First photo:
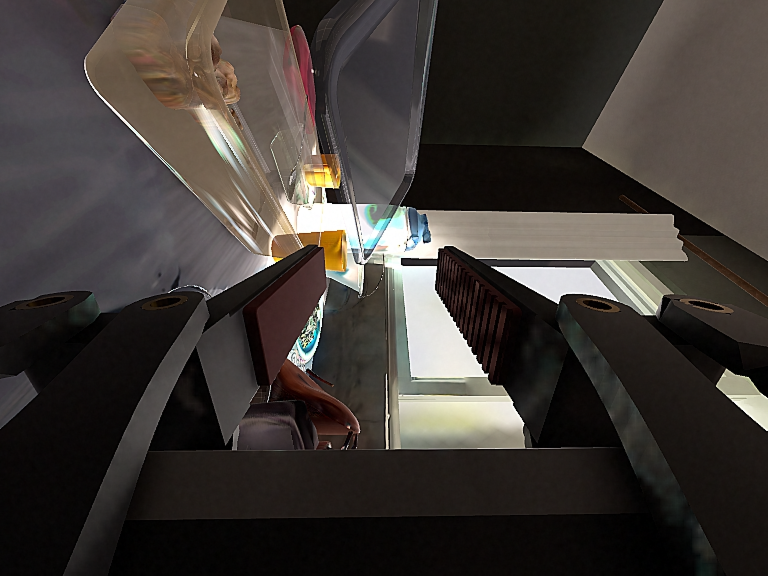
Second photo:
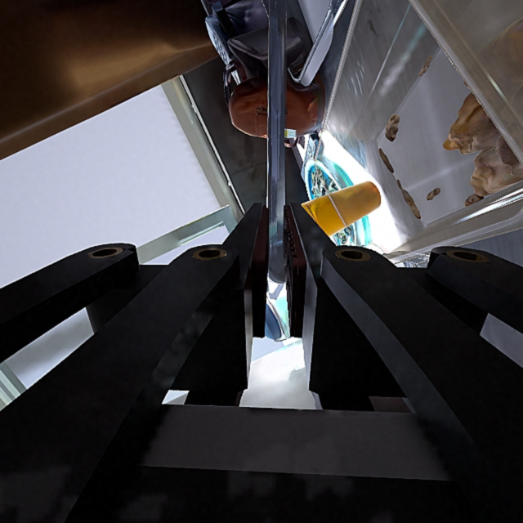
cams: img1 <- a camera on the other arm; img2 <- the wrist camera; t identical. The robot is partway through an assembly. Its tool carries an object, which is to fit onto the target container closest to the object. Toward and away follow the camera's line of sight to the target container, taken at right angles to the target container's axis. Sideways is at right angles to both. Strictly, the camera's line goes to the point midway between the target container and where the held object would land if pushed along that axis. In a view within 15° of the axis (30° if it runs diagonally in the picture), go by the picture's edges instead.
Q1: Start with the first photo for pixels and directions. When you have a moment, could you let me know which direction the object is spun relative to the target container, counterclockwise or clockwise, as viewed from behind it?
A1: Counterclockwise
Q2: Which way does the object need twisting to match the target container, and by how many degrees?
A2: Clockwise, 2.7°
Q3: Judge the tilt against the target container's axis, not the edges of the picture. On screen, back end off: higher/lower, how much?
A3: Lower, 15.7°
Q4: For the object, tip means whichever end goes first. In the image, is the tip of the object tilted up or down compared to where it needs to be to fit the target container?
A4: up
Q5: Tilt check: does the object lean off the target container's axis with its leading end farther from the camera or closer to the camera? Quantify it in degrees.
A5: 21.2° farther
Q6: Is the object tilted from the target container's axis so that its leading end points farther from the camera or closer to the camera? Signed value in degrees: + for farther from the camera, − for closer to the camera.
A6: 21.2
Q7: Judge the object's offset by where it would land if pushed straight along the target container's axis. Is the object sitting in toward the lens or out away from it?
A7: in
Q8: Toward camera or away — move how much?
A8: 18.5 mm away from the camera.
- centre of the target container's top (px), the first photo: (297, 151)
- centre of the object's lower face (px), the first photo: (383, 149)
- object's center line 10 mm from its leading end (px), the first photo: (392, 152)
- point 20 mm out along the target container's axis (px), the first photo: (315, 151)
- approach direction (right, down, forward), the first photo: [-1.00, -0.01, -0.03]
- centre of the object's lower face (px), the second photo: (280, 201)
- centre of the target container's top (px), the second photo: (370, 176)
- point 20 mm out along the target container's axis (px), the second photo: (352, 184)
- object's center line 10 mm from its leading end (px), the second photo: (269, 201)
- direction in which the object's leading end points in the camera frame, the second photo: [1.00, 0.01, -0.05]
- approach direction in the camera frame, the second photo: [0.90, -0.43, 0.00]
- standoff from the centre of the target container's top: 94.2 mm
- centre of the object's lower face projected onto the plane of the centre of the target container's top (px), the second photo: (369, 158)
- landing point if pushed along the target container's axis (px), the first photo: (291, 147)
